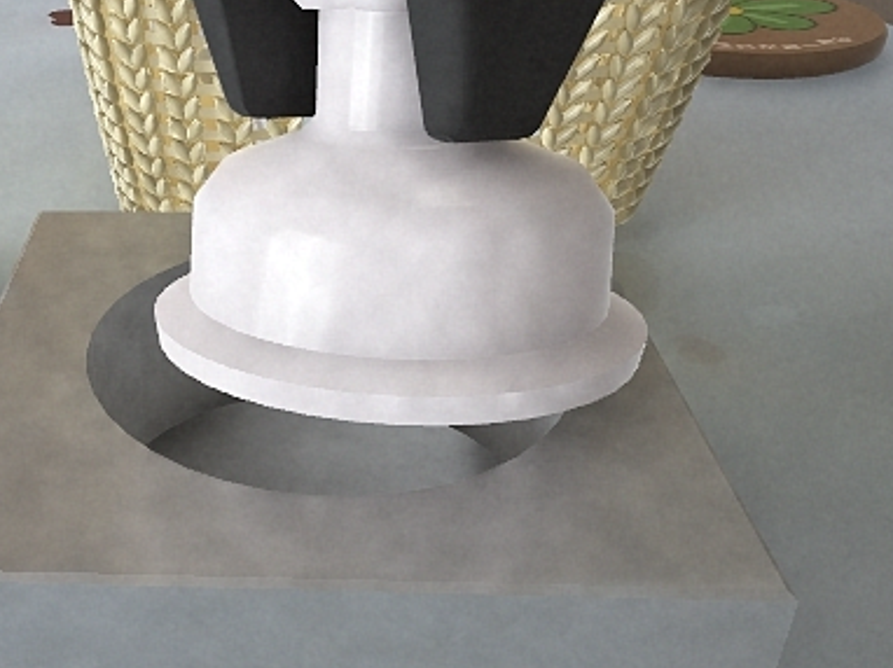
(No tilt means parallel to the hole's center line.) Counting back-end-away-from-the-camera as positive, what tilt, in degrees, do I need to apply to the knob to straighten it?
-11 degrees
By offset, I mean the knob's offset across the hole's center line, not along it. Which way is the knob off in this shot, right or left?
It's off to the right.
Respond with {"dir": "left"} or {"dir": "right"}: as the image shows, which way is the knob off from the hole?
{"dir": "right"}
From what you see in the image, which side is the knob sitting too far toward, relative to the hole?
The right
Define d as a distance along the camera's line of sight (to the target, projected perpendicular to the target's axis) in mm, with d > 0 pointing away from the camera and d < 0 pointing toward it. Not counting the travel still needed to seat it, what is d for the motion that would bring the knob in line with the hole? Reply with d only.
6
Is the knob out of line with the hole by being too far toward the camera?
Yes
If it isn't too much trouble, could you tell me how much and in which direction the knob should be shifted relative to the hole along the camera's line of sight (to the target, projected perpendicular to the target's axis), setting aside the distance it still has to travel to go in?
6 mm away from the camera
